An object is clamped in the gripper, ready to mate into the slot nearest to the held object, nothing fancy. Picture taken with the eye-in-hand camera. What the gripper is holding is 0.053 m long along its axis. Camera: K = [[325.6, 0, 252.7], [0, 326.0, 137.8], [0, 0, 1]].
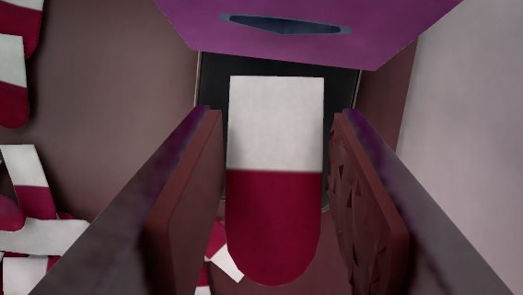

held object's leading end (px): [276, 77]
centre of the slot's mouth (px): [284, 27]
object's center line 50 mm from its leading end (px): [270, 271]
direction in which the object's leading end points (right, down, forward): [0.03, -1.00, 0.02]
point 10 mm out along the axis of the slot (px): [279, 64]
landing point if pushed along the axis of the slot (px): [283, 27]

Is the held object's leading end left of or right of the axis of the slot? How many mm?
0 mm

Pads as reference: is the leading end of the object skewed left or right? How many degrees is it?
0 degrees

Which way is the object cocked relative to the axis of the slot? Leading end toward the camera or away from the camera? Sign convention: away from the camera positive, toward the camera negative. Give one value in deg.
-2

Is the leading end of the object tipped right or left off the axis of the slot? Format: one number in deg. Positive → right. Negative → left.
-6

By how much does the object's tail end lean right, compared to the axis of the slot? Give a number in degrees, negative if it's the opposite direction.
6
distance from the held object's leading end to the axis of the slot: 0 mm
